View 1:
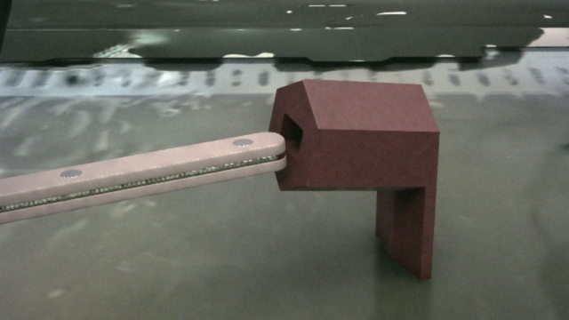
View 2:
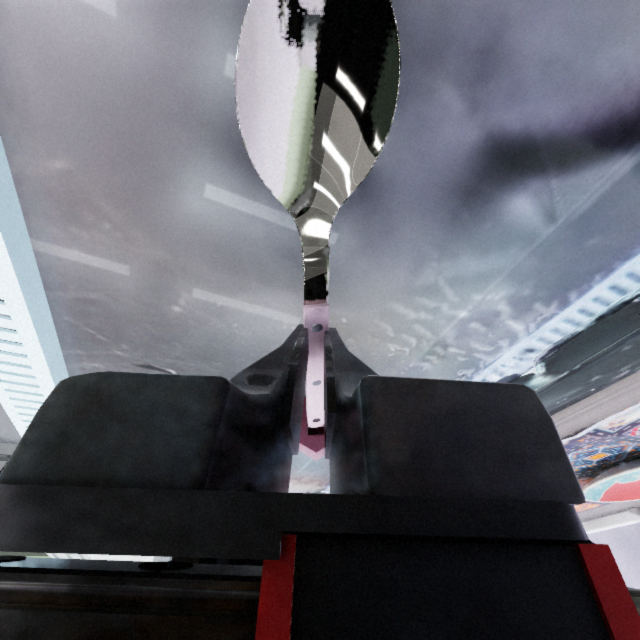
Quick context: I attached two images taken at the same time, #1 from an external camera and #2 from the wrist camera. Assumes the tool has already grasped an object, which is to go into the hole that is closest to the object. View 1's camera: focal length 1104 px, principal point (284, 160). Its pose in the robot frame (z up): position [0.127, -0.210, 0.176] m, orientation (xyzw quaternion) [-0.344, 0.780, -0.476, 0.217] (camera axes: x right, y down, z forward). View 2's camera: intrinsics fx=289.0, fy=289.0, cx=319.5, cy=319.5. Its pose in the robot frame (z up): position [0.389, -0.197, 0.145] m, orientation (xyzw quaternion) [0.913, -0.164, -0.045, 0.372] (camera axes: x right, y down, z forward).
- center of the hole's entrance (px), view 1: (290, 136)
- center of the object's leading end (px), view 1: (283, 148)
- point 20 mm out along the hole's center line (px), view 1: (220, 134)
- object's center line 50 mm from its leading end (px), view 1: (99, 182)
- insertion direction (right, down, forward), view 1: [0.90, 0.01, 0.43]
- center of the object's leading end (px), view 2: (315, 422)
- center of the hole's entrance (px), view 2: (315, 428)
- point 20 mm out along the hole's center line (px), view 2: (315, 421)
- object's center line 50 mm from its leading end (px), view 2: (315, 384)
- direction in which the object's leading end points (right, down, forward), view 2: [-0.01, 0.71, 0.70]
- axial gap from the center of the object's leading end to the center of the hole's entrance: 1.3 mm
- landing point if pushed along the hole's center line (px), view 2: (315, 423)
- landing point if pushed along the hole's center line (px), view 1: (288, 148)

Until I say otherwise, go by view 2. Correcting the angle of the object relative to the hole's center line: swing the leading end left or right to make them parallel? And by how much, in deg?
right, 0.5 degrees

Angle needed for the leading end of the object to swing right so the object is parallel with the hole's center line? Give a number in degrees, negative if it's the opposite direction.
0.5

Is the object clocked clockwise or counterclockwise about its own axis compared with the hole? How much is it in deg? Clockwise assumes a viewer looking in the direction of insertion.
counterclockwise, 7.4 degrees

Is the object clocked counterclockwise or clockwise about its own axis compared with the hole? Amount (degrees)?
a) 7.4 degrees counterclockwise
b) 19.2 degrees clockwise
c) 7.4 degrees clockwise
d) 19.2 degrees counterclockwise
a

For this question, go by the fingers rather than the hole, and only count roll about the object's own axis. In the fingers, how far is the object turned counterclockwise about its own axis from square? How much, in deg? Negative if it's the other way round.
11.1

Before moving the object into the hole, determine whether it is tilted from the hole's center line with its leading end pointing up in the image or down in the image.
down

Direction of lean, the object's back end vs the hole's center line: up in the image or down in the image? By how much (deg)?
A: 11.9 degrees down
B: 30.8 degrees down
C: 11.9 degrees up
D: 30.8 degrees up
C

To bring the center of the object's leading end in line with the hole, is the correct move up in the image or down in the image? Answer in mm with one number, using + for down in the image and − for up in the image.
3.7

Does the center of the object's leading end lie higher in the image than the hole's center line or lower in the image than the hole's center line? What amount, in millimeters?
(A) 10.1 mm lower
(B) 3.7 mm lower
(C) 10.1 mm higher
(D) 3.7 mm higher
D

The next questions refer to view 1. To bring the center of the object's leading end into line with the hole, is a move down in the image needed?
no

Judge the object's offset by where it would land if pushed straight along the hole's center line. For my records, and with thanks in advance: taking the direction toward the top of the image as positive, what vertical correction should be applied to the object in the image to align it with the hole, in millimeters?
+3.4 mm

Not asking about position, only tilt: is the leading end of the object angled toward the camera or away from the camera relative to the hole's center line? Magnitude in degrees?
toward, 5.6 degrees

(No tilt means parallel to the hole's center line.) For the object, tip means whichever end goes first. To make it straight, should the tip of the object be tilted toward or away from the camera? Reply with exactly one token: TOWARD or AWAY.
AWAY
